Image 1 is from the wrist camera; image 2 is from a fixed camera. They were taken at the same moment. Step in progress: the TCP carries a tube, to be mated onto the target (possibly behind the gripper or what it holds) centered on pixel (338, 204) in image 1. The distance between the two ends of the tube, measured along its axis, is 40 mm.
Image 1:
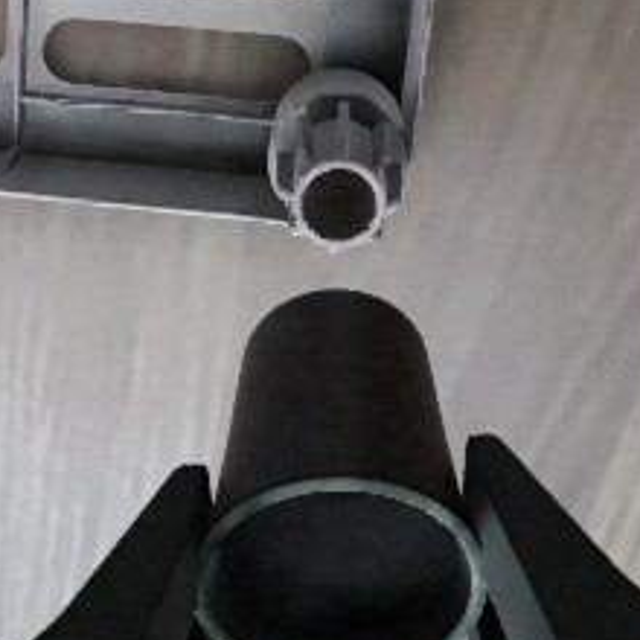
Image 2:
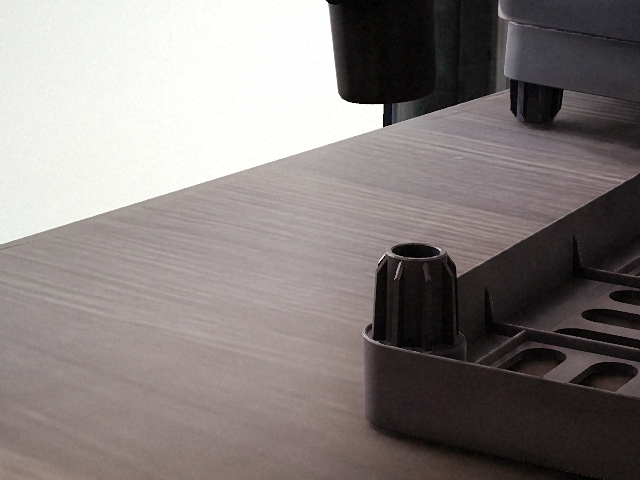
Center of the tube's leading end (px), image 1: (335, 364)
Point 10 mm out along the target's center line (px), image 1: (338, 227)
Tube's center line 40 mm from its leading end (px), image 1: (339, 594)
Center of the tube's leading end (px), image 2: (387, 95)
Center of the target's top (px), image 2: (416, 250)
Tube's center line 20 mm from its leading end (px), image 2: (381, 8)
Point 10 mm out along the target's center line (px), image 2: (418, 208)
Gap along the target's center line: 35.7 mm
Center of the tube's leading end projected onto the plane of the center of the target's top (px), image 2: (383, 244)
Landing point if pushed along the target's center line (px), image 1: (334, 257)

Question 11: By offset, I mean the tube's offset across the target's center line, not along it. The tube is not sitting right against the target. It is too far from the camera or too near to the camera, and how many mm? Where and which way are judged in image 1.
Too far from the camera, by 8.4 mm.

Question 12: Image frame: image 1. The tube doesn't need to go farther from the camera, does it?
No, it doesn't.

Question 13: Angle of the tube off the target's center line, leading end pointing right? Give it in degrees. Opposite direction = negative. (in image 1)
0

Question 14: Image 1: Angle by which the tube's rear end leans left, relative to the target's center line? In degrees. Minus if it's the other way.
0

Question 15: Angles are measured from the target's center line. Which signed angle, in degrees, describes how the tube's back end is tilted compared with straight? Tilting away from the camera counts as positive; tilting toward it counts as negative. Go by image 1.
+5°

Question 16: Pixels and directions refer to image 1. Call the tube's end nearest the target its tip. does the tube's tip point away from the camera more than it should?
no

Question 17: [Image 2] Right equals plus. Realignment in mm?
7.6 mm
